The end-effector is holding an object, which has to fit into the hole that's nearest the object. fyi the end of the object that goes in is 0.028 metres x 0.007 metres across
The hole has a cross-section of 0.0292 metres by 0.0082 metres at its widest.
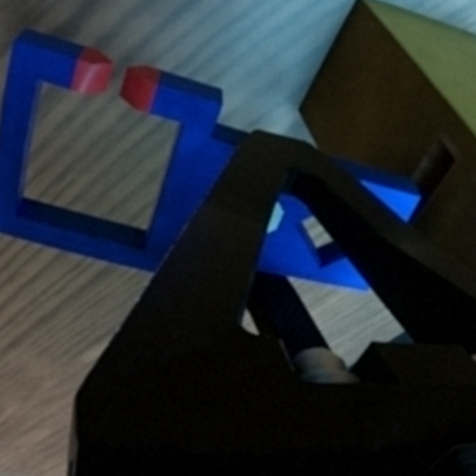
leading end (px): (389, 237)
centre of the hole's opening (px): (415, 195)
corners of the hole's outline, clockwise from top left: (438, 136), (456, 160), (393, 249), (379, 225)
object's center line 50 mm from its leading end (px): (171, 183)
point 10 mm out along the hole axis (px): (382, 192)
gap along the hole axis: 7.1 mm
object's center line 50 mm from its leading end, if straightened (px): (175, 228)
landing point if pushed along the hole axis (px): (413, 238)
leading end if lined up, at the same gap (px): (392, 193)
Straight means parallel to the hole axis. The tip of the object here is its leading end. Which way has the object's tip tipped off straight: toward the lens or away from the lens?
Toward the lens, by 11.5°.
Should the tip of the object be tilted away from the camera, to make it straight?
Yes
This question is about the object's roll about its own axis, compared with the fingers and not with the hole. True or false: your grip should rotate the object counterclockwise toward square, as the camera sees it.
False
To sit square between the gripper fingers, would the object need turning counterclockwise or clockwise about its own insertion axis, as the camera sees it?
Clockwise
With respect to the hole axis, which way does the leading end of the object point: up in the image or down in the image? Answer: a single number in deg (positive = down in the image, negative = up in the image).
9.5
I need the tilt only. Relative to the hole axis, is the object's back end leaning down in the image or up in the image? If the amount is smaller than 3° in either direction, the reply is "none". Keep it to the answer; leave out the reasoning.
up
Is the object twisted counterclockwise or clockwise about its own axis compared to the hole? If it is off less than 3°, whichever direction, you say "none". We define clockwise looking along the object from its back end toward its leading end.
counterclockwise
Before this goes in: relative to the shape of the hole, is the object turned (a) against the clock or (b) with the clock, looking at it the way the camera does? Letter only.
a
